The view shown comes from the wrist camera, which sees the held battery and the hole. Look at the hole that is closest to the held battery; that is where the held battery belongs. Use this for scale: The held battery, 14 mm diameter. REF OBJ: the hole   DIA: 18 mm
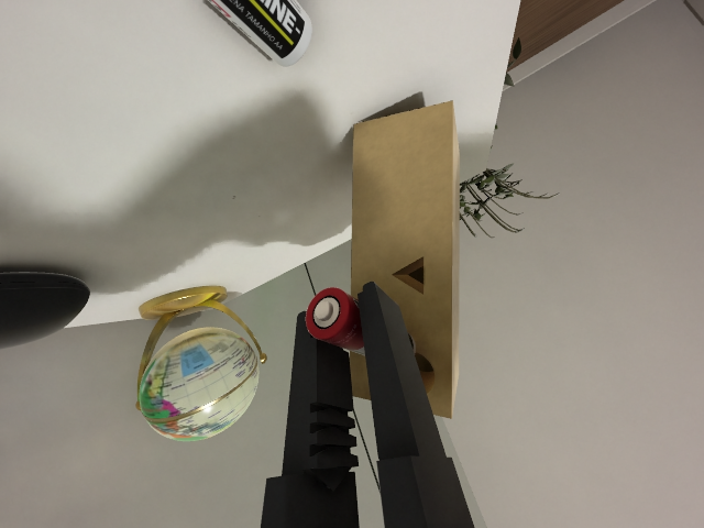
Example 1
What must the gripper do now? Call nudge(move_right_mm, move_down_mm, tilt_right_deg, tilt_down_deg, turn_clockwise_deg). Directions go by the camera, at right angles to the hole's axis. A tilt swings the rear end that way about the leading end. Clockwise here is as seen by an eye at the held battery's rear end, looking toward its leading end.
nudge(3.6, 11.1, 9, 23, 0)
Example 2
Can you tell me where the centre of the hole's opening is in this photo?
(411, 373)
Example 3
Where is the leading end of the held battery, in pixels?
(399, 348)
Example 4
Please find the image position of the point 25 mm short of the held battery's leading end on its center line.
(369, 333)
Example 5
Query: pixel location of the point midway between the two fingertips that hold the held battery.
(348, 311)
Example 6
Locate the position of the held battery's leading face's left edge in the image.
(383, 346)
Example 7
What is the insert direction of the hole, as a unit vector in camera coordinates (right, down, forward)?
[0.42, 0.04, 0.91]
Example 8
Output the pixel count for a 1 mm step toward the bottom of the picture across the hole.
2.5
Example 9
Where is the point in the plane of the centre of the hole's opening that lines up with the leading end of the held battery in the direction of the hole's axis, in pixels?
(402, 345)
